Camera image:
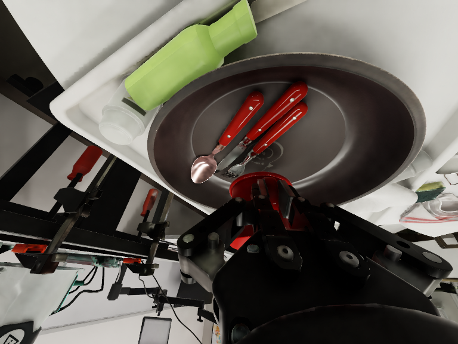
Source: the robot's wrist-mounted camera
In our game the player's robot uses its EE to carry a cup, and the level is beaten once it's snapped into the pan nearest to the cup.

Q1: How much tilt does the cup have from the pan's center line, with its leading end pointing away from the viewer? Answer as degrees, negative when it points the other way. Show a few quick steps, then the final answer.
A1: If it were straight, the cup would be seen about 63° from end-on
It's seen about 58° from end-on
Its back end leans 63 - 58 = 5° toward the viewer, so its leading end points away from the viewer
=> 5

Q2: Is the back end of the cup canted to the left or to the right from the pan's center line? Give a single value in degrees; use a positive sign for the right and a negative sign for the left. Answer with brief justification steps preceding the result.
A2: Leading end at (259,189)
10 mm back along its center line: (260,195)
If it were straight, that would be at (260,195)
The difference has a component of 0.1 px to the right
At about 0.7 px/mm, that's 0.1 / 0.7 = 0.1 mm
Its back end leans asin(0.1 / 10) = 1° that way, so its leading end points to the left
=> 1

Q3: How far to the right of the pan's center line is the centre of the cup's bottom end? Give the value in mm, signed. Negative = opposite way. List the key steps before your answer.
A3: Leading end at (259,189), pan at (263,182)
Gap along the axis ≈ 5.4 mm
Pushed straight in, it lands at (259,186)
Its miss has a component of 3.5 px to the left
Scale that way ≈ 0.69 px/mm
Offset = 3.5 / 0.69 = 5.1 mm
=> -5.1

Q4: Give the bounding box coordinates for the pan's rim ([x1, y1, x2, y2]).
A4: [153, 66, 411, 215]

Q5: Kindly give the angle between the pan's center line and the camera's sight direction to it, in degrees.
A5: 60

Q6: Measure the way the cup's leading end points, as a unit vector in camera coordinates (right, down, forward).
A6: [0.08, -0.78, 0.61]
